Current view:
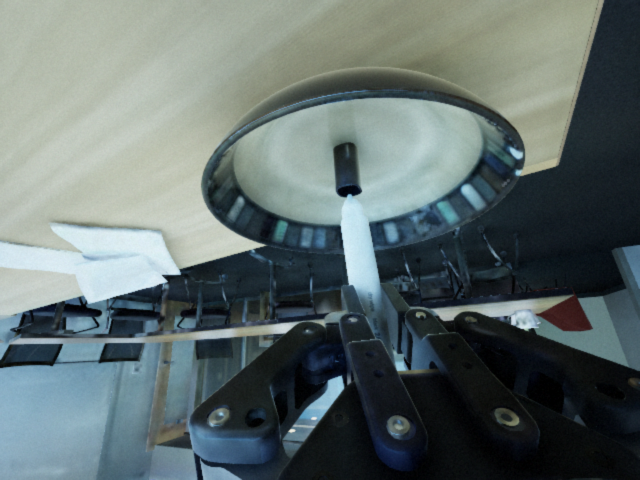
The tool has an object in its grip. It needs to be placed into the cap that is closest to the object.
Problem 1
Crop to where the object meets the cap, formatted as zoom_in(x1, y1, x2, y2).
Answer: zoom_in(300, 180, 400, 280)
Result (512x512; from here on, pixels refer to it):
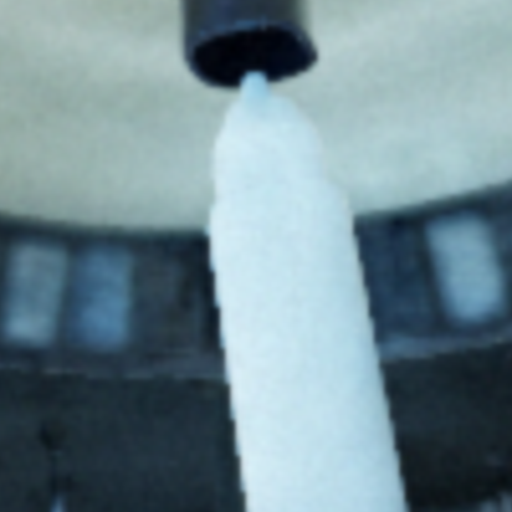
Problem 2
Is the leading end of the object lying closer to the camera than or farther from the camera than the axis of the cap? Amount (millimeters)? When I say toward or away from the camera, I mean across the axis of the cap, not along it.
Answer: Farther, 1.6 mm
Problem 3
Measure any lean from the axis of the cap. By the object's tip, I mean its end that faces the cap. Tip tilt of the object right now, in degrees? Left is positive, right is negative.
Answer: +3°
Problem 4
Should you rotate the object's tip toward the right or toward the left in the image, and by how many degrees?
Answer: Toward the right, 3°
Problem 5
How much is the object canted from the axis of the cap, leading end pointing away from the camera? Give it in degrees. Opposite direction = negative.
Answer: 12
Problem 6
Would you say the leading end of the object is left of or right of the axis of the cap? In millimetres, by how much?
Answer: Right, 0.2 mm
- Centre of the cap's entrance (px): [250, 56]
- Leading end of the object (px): [253, 77]
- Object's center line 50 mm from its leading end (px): [305, 388]
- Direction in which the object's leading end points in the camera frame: [-0.07, -0.84, 0.54]
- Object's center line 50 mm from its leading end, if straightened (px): [284, 423]
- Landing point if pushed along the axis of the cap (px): [252, 61]
